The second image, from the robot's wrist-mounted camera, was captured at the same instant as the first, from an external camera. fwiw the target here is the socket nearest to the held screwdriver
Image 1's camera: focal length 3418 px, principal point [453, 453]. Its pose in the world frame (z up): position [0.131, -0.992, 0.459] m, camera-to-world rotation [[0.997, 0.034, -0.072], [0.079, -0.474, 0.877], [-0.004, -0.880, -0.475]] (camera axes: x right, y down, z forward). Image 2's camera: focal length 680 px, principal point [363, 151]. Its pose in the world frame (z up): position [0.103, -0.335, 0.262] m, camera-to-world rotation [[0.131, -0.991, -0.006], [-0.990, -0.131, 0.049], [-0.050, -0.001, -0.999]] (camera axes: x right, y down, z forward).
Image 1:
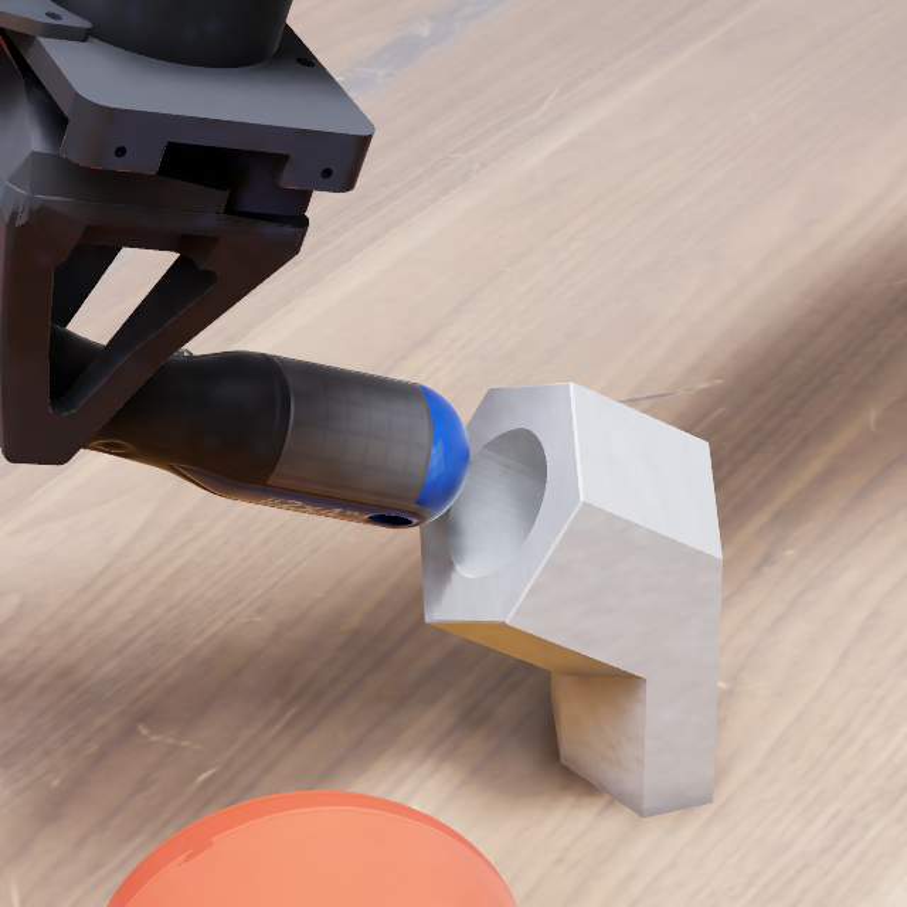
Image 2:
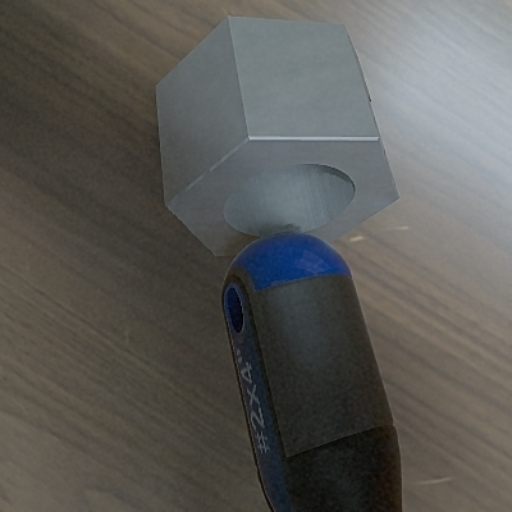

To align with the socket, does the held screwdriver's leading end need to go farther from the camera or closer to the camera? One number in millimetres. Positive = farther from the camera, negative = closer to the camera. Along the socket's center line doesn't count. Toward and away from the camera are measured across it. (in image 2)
+2
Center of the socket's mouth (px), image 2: [290, 202]
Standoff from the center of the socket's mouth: 11 mm
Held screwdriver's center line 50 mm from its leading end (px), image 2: [323, 435]
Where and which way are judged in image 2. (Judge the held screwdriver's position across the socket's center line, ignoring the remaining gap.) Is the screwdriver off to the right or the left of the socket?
It's off to the left.
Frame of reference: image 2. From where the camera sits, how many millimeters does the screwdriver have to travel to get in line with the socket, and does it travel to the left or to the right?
6 mm, to the right
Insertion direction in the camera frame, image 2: [-0.23, -0.80, 0.55]
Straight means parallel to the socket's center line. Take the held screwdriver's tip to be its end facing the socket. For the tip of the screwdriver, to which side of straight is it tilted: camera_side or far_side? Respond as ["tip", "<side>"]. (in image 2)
["tip", "camera_side"]
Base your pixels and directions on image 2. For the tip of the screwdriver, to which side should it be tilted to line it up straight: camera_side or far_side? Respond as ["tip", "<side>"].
["tip", "far_side"]
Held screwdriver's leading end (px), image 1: [457, 466]
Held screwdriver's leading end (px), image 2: [274, 238]
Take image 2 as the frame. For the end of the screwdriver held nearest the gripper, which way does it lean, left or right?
right
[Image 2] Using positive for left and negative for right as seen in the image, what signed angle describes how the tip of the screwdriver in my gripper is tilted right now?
3.3°
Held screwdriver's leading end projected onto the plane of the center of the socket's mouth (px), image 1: [494, 481]
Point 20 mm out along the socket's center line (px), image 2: [303, 267]
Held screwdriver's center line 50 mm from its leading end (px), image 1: [263, 429]
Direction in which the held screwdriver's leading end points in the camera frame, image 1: [0.86, 0.17, 0.48]
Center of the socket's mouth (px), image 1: [496, 502]
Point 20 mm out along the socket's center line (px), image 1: [427, 473]
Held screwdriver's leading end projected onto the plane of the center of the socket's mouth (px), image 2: [268, 204]
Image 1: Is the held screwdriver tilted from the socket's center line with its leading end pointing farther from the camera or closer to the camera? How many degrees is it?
Closer, 1.9°
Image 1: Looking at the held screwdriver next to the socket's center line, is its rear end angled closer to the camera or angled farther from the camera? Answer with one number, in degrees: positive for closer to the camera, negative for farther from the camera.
-1.9
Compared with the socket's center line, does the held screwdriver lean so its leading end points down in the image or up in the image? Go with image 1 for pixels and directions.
Up
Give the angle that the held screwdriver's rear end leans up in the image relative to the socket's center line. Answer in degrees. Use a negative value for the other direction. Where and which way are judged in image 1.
-10.4
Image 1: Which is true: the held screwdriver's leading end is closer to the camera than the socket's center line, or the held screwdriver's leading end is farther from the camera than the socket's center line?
Farther
